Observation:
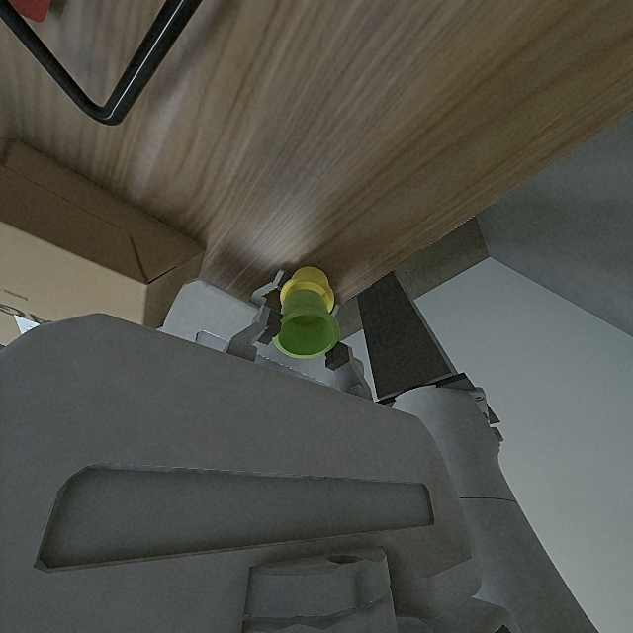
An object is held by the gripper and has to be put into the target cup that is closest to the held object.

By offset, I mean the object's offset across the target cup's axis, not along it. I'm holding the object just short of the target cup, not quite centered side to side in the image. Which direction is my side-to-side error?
Leftward.

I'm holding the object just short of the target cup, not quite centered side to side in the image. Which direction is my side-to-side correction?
Rightward.

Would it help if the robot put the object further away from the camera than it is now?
Yes

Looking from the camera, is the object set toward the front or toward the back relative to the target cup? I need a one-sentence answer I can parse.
It is set toward the front.

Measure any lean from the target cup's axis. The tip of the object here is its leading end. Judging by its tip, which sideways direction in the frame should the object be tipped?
Right

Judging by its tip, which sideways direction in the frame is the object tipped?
Left

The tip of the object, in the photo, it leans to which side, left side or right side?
left
